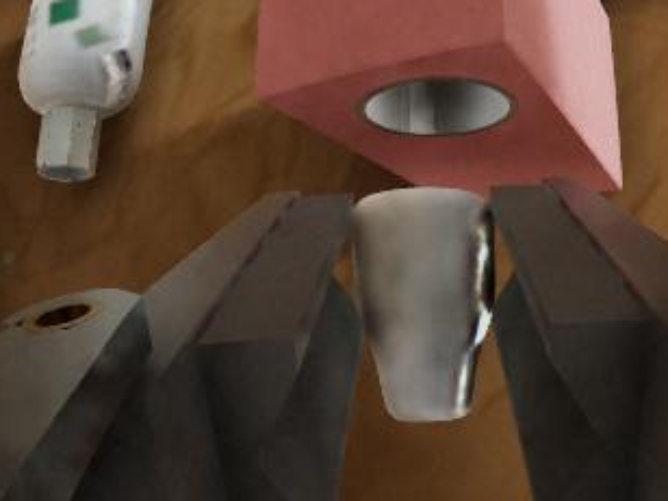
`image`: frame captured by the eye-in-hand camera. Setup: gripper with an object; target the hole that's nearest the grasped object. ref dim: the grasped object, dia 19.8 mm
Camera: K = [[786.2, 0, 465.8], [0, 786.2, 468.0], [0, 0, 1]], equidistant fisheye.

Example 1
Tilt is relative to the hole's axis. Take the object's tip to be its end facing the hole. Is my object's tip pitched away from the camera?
No.
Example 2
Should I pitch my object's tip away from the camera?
Yes.
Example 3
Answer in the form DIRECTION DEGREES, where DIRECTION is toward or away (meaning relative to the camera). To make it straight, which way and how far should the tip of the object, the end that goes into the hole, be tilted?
away 2.5
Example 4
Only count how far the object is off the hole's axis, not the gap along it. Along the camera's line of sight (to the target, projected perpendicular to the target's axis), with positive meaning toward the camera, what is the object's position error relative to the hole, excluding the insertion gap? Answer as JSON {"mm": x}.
{"mm": 2.3}
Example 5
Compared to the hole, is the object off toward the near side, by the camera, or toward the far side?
Toward the near side, 2.3 mm.
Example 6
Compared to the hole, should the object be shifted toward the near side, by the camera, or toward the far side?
Toward the far side, 2.3 mm.
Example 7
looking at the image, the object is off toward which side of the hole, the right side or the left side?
the left side
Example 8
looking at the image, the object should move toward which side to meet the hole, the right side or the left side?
the right side
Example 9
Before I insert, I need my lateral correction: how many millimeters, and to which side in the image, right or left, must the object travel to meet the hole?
2.5 mm, right
